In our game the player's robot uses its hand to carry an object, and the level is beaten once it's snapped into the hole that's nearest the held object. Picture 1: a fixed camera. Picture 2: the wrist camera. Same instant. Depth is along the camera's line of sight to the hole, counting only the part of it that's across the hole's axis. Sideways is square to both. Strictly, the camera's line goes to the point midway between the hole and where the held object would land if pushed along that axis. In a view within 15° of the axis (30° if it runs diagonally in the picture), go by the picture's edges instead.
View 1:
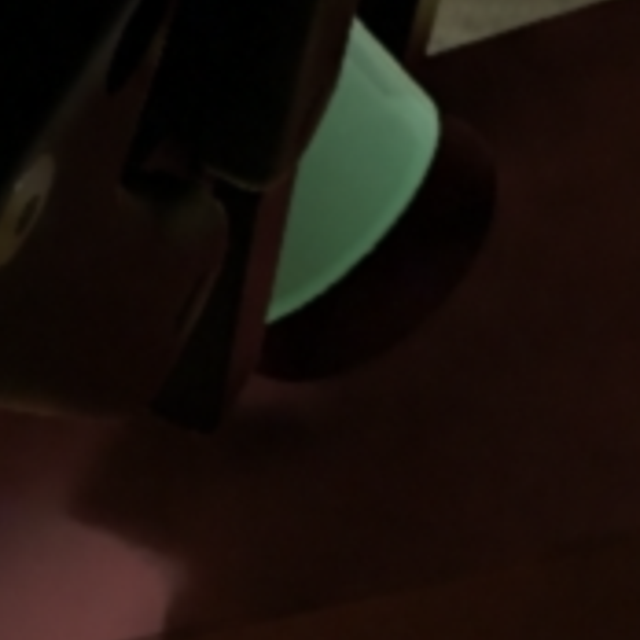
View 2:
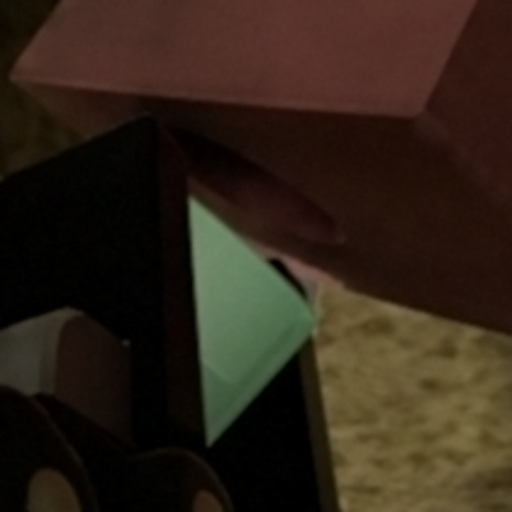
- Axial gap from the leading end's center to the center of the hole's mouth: 7 mm
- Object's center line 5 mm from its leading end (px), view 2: (209, 284)
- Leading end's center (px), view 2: (239, 252)

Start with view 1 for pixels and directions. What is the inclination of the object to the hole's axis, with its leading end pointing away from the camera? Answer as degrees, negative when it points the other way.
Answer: -13

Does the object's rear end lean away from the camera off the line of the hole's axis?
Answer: Yes
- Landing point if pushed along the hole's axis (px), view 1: (371, 264)
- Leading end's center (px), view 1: (319, 212)
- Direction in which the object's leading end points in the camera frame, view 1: [0.57, 0.63, 0.53]

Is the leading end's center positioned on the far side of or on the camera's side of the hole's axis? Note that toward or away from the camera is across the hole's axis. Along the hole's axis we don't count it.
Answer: Camera's side

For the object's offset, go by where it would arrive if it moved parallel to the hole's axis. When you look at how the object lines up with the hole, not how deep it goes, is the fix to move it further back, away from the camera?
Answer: Yes
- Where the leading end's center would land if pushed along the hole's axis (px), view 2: (269, 201)
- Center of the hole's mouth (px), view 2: (244, 186)
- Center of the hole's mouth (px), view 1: (356, 243)
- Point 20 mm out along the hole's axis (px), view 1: (203, 88)
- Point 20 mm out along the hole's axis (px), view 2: (155, 334)
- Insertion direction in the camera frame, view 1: [0.46, 0.54, 0.70]

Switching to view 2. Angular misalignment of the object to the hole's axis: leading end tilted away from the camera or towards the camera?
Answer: Towards

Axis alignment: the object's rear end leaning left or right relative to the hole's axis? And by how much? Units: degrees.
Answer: 12° left
